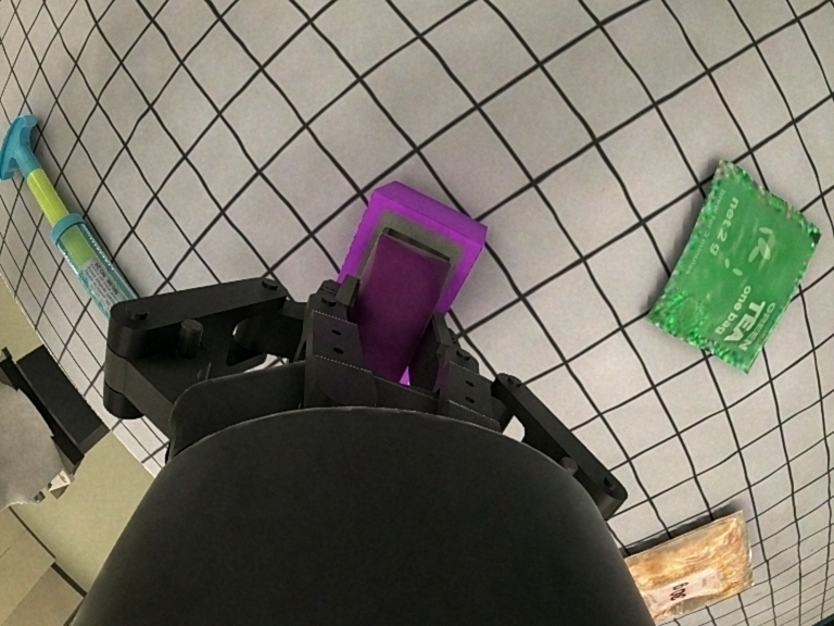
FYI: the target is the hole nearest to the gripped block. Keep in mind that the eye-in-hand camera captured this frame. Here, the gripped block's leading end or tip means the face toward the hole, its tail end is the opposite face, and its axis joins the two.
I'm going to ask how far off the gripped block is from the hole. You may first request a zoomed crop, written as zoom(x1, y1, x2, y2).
zoom(260, 180, 540, 460)
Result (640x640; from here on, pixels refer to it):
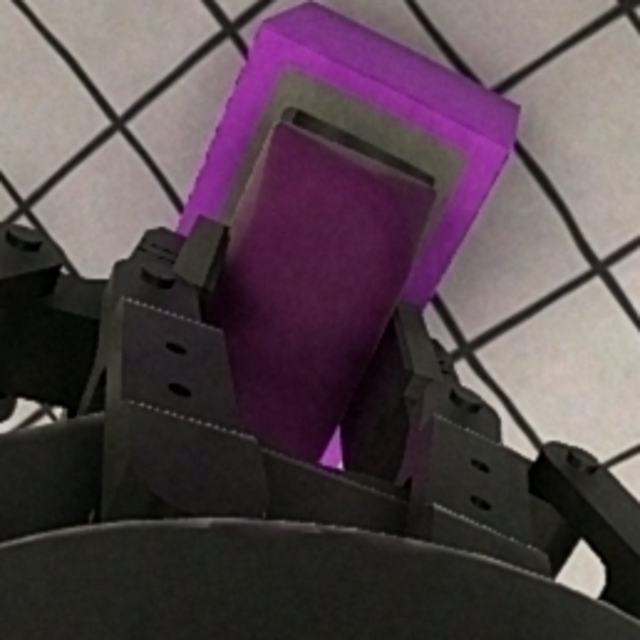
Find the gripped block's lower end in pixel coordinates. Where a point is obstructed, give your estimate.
x=285, y=297
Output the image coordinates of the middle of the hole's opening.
x=298, y=278
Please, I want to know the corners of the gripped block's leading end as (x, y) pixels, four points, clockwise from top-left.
x=275, y=115, x=426, y=182, x=295, y=464, x=152, y=408
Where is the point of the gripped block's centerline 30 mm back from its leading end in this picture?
x=289, y=343
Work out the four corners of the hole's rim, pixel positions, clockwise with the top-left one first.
x=287, y=102, x=441, y=179, x=309, y=433, x=175, y=364
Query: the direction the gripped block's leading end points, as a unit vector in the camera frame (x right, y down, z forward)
[-0.09, -0.25, 0.96]
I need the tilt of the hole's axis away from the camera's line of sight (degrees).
26.3°
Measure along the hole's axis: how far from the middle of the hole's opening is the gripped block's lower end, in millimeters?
11.9 mm
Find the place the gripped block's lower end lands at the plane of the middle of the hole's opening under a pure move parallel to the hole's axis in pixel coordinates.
x=300, y=275
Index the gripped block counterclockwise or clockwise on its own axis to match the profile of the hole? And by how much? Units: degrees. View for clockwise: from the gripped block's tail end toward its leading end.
Clockwise, 0.8°
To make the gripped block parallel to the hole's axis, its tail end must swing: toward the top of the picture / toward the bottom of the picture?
Down
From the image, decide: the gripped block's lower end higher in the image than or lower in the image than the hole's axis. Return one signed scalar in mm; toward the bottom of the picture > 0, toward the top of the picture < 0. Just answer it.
-0.8
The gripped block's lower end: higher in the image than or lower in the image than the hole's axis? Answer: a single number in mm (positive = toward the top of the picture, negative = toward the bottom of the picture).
0.8
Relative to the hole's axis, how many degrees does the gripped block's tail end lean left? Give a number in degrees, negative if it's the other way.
-16.2
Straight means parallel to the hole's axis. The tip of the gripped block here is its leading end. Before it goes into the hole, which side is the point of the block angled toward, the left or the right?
It's angled toward the left.
